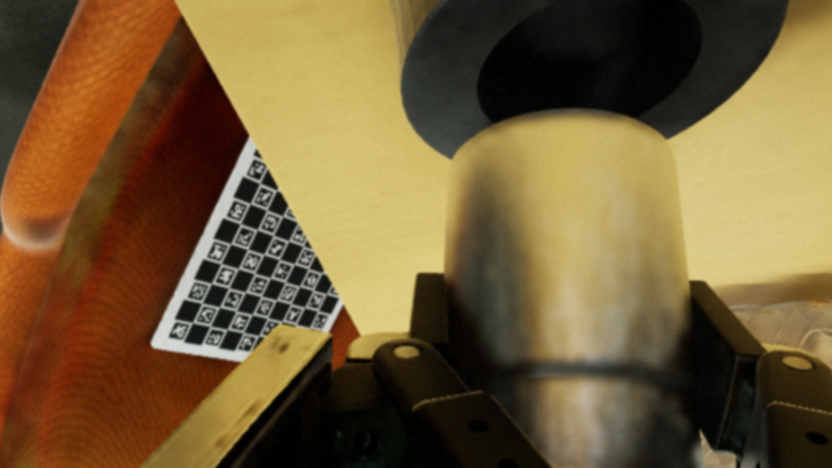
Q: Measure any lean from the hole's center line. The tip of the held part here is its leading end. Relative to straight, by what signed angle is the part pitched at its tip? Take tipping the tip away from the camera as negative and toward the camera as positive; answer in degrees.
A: +3°
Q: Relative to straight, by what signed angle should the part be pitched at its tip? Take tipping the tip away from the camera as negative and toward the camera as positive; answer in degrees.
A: -3°
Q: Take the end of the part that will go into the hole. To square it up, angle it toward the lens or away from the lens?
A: Away from the lens
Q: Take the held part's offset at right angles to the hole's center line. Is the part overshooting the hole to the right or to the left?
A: left
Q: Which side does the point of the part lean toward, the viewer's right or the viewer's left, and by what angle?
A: The viewer's right, 10°
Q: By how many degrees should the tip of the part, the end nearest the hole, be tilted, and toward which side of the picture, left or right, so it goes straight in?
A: 10° to the left
